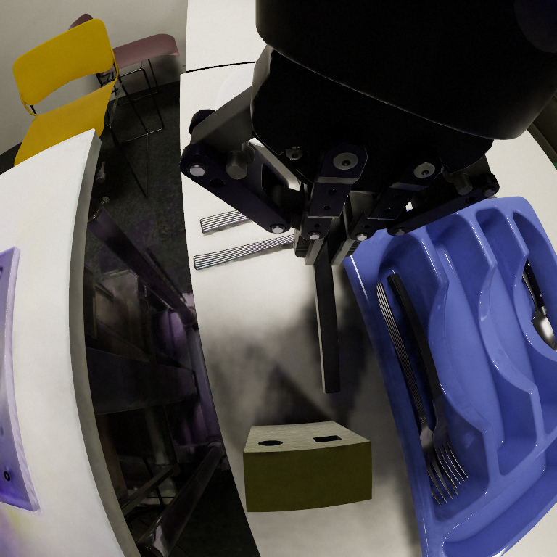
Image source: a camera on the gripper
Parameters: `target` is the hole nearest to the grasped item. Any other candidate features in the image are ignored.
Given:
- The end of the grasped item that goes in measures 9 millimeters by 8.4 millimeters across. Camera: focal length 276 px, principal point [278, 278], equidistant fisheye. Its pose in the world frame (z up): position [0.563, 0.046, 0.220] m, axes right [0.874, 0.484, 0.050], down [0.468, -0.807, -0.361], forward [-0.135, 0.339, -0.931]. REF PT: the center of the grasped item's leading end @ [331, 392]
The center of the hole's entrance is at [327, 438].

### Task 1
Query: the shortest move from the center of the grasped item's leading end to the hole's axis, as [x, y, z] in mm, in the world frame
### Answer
[-3.6, -2.2, 2.1]
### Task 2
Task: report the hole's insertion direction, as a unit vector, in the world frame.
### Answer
[0.52, -0.85, 0.00]
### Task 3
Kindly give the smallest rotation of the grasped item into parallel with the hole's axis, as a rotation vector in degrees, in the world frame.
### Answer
[-1, -1, 0]
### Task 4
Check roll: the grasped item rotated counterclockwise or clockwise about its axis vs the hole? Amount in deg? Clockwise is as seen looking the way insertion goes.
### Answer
Unclear from this view: probably between 14° clockwise and 15° counterclockwise. I'd look again from closer, or from another side.
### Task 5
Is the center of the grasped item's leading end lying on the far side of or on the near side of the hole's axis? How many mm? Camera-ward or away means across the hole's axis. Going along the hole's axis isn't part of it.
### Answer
Unclear from this view: probably between 3 mm to the near side and 8 mm to the far side. I'd look again from closer, or from another side.
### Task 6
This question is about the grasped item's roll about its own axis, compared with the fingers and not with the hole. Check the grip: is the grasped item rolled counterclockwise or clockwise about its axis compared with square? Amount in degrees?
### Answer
Can't tell exactly from this view: probably between 26° clockwise and 3° counterclockwise. A closer look or another angle would help.
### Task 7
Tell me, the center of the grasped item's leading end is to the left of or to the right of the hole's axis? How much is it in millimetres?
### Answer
Right, 4 mm
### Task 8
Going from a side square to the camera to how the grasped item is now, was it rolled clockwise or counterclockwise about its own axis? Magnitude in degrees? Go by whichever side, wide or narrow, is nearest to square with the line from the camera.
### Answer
Can't tell exactly from this view: probably between 1° counterclockwise and 30° counterclockwise. A closer look or another angle would help.
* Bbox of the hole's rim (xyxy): [312, 435, 342, 442]
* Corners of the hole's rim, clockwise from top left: [312, 437], [336, 435], [342, 439], [316, 442]
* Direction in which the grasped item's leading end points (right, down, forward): [0.04, 0.94, -0.34]
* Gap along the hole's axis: 26 mm
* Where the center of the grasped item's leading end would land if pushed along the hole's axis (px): [333, 437]
